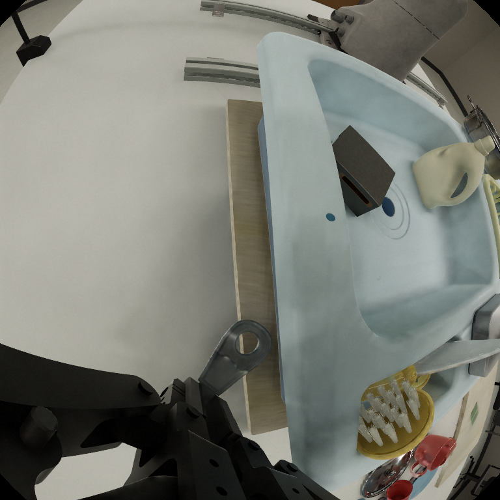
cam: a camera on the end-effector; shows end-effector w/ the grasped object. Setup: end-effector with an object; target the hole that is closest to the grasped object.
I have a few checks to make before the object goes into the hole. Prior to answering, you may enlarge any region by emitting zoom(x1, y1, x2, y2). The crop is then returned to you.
zoom(110, 130, 410, 430)
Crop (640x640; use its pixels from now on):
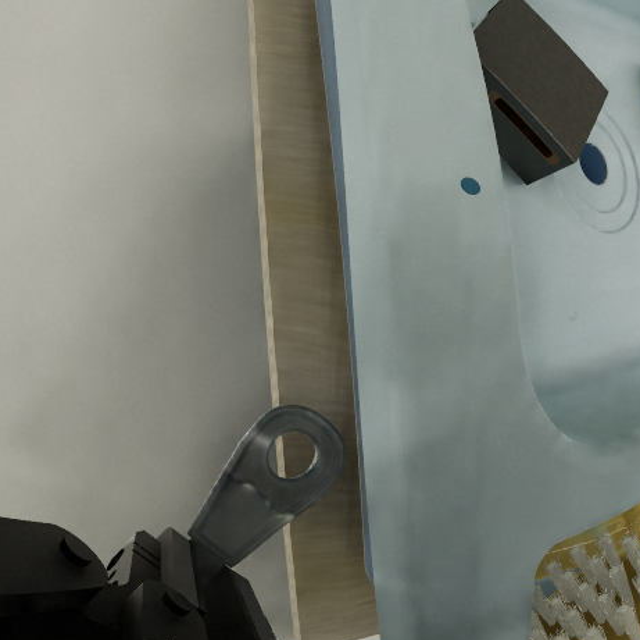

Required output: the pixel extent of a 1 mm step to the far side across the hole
2.1

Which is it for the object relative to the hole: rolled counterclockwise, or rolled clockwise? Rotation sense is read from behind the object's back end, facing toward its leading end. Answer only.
counterclockwise

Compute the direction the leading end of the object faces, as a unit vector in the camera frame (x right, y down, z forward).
[0.62, -0.69, 0.36]

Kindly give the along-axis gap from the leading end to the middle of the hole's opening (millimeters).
106

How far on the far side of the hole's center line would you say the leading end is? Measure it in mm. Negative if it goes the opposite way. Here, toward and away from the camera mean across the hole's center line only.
8

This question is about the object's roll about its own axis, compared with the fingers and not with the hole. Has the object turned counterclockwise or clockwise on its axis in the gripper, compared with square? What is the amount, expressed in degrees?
10° counterclockwise

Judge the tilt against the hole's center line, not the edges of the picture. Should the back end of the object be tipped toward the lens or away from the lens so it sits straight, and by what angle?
Away from the lens, 4°

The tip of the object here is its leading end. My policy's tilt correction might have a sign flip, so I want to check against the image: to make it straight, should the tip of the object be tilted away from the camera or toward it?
The tip should be tilted toward the camera.

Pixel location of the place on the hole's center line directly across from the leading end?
x=323, y=414

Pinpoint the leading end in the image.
x=324, y=418

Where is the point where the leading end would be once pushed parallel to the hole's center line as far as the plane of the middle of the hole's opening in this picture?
x=518, y=143

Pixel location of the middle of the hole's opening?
x=524, y=128
